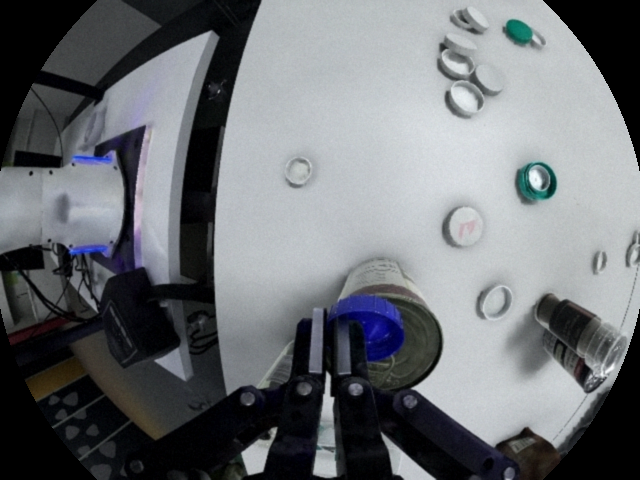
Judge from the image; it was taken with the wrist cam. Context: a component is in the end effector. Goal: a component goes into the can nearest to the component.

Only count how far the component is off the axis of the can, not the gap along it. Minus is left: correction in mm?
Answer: 10.3 mm

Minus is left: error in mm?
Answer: -10.3 mm

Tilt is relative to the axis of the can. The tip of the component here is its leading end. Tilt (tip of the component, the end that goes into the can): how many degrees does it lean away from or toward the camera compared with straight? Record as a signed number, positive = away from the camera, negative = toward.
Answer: -19°

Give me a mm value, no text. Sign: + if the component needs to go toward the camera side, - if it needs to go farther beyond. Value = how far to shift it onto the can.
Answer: -25.2

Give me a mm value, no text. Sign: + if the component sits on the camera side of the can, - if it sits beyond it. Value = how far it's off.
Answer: 25.2
